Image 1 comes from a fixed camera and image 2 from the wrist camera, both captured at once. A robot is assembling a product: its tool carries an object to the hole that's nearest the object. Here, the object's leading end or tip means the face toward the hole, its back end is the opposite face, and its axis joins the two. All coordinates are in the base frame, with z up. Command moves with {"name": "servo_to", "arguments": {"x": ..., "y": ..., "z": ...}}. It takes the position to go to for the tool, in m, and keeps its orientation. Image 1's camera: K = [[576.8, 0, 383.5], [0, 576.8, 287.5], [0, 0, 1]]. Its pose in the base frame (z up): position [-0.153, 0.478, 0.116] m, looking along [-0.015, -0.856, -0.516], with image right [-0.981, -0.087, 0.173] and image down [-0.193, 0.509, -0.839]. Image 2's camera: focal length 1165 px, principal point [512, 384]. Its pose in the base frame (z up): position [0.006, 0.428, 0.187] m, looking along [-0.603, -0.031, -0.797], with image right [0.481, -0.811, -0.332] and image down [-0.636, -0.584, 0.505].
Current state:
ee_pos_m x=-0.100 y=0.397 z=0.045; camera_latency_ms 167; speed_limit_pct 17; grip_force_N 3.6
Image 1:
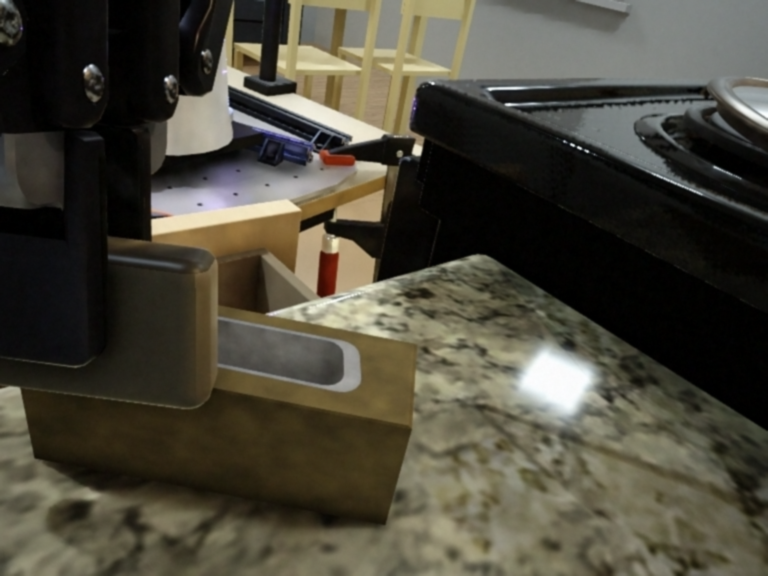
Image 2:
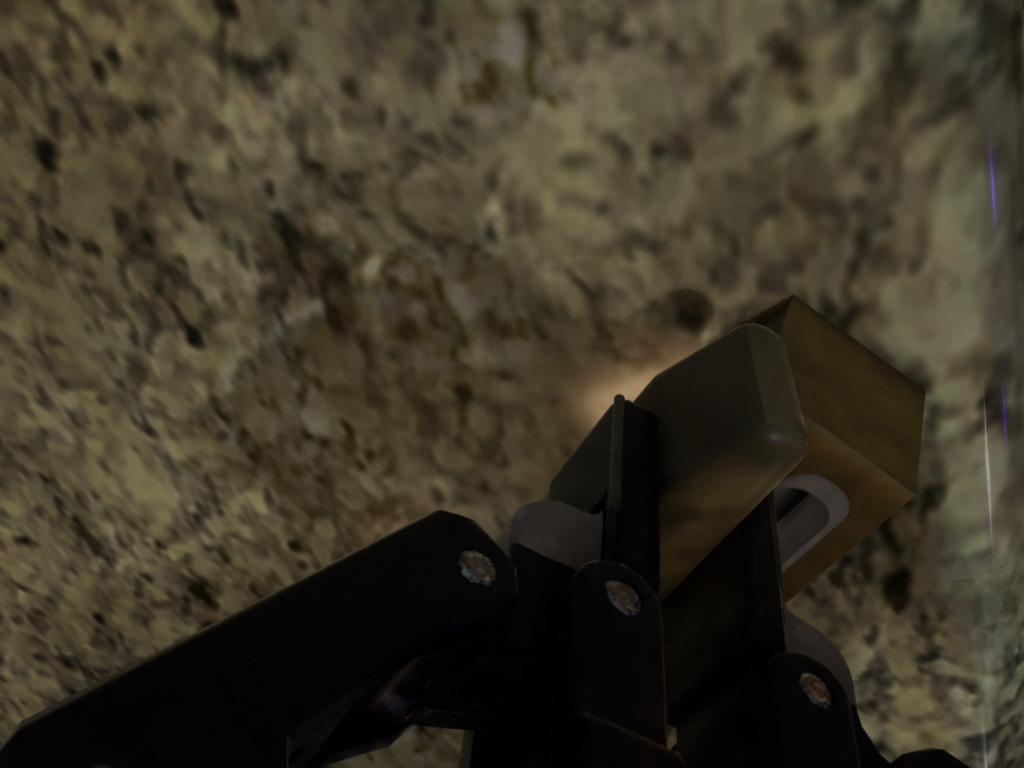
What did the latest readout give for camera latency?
167 ms
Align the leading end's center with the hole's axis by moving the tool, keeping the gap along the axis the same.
{"name": "servo_to", "arguments": {"x": -0.121, "y": 0.373, "z": 0.045}}
